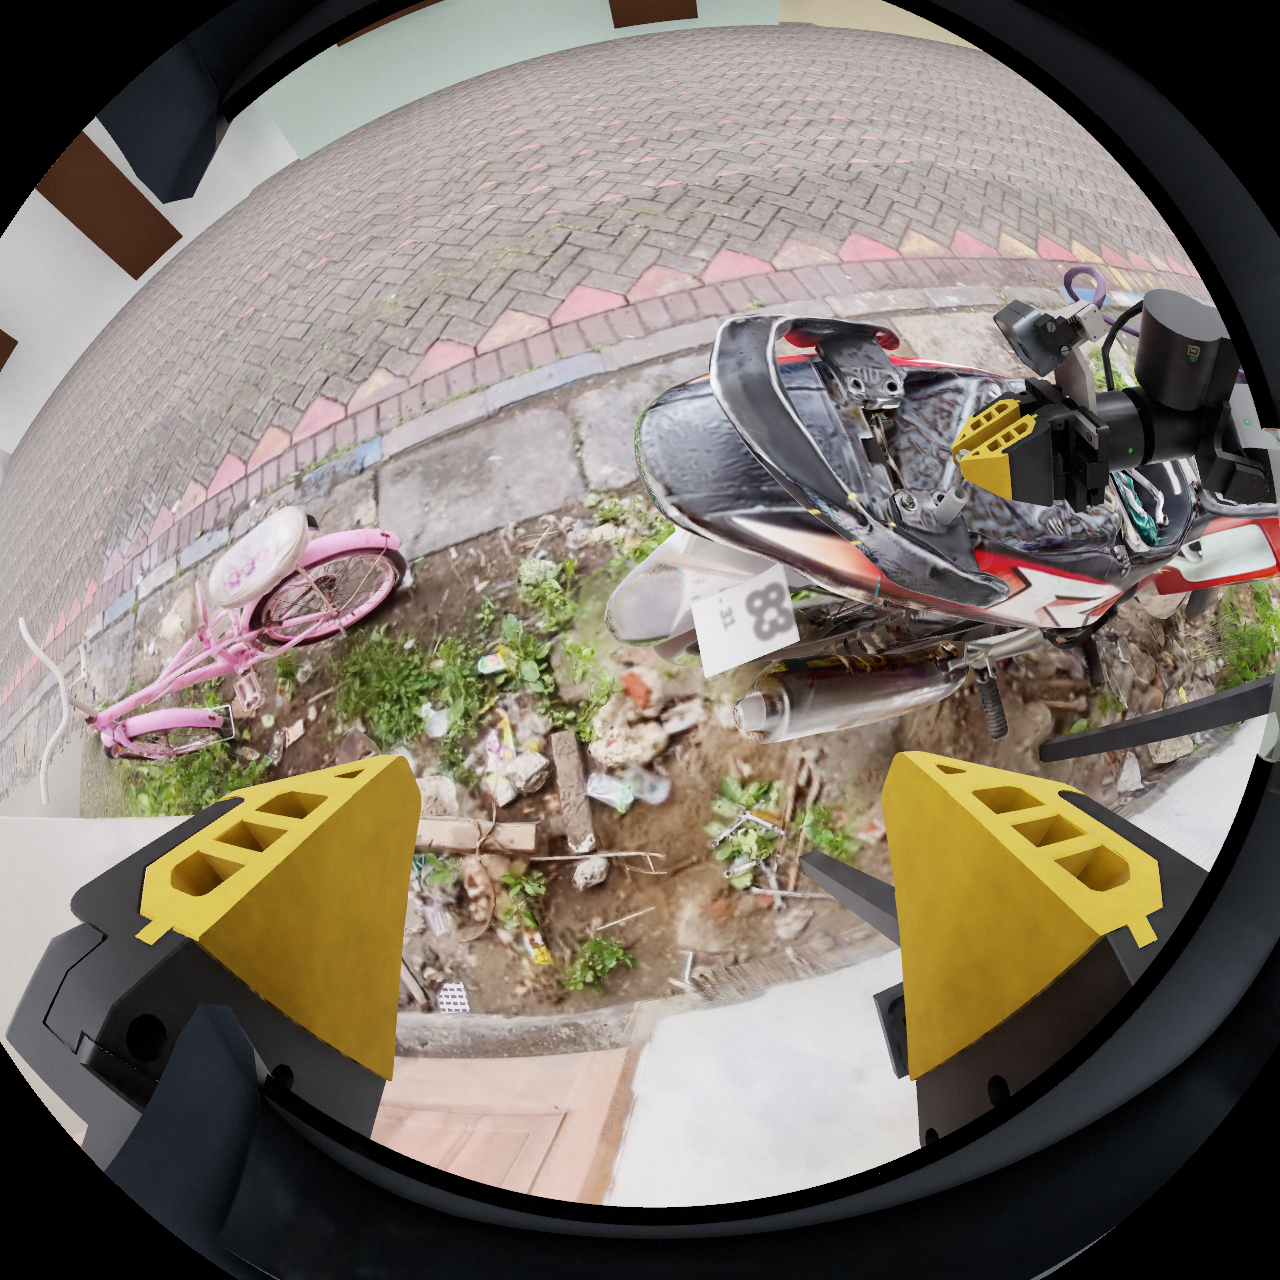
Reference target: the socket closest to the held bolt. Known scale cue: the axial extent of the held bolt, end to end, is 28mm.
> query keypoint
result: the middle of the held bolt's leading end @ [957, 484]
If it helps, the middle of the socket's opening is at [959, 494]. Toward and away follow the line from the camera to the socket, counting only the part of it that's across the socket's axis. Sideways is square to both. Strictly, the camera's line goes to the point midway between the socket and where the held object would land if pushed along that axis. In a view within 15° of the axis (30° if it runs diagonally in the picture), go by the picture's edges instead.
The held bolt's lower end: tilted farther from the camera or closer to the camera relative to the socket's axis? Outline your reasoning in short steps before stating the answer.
Lower end at [957, 484]
20 mm back along its center line: [964, 461]
If it were straight, that would be at [968, 469]
The difference has a component of 4.5 px farther from the camera
At about 0.95 px/mm, that's 4.5 / 0.95 = 4.7 mm
Its top leans asin(4.7 / 20) = 14° that way, so its lower end points closer to the camera
So: closer
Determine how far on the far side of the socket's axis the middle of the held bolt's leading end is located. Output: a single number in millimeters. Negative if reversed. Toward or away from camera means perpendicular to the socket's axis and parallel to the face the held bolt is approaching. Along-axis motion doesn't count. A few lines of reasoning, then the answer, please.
Lower end at [957, 484], socket at [959, 494]
Gap along the axis ≈ 1.9 mm
Pushed straight in, it lands at [956, 485]
Its miss has a component of 4.3 px farther from the camera
Scale that way ≈ 0.96 px/mm
Offset = 4.3 / 0.96 = 4.5 mm
So: 4.5
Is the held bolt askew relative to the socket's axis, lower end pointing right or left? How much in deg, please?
16 degrees right
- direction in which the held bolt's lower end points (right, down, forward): [0.12, 0.61, 0.78]
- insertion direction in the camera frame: [0.11, 0.29, 0.95]
